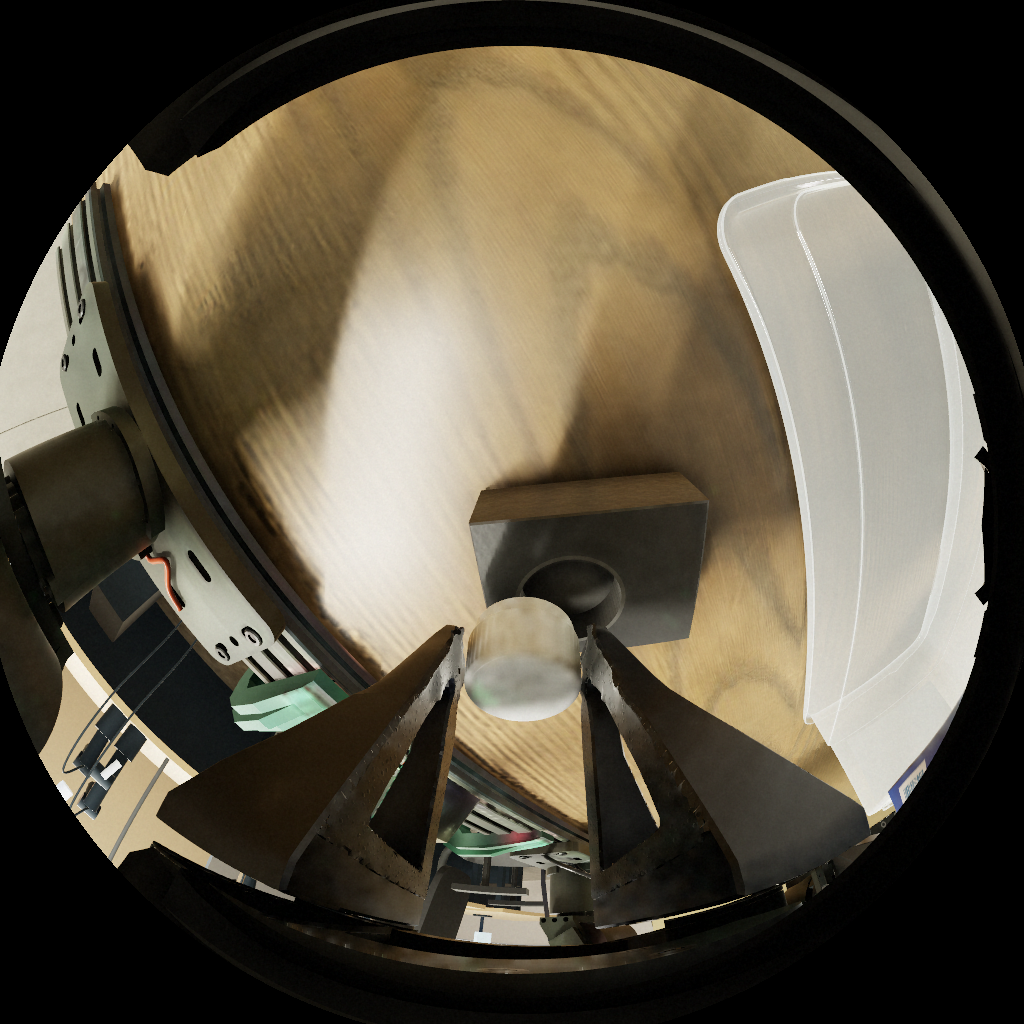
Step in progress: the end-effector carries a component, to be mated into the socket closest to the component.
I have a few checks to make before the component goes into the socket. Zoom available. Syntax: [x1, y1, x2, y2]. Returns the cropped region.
[390, 470, 680, 760]
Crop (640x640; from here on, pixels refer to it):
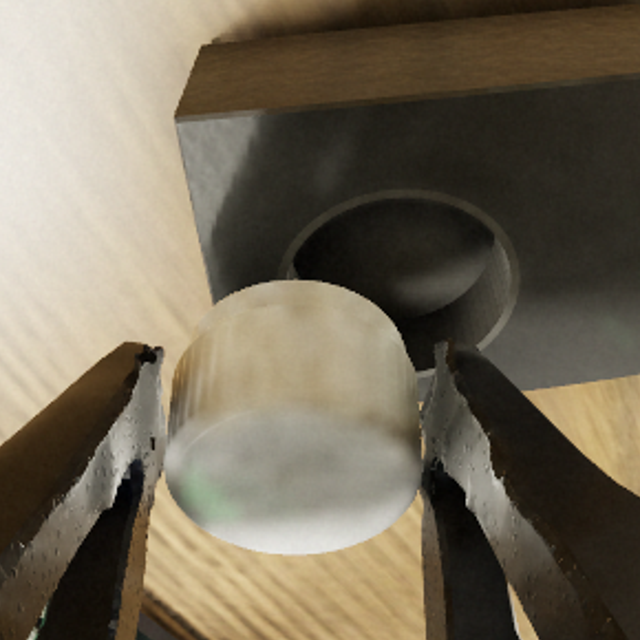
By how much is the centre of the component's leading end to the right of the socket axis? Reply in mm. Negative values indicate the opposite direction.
-14
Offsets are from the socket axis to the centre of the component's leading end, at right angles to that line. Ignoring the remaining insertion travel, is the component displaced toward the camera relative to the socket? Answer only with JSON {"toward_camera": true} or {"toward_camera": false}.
{"toward_camera": false}
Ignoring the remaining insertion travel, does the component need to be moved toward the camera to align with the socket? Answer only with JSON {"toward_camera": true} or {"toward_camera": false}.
{"toward_camera": true}
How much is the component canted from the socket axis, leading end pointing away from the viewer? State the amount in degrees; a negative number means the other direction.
1
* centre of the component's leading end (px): (295, 365)
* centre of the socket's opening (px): (398, 293)
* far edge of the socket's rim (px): (397, 375)
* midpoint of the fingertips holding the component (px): (293, 383)
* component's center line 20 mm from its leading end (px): (293, 481)
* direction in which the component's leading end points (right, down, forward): [0.04, -0.39, 0.92]
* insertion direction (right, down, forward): [0.06, -0.41, 0.91]
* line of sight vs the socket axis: 39°
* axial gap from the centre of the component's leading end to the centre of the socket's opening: 10 mm
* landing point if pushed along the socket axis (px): (298, 317)
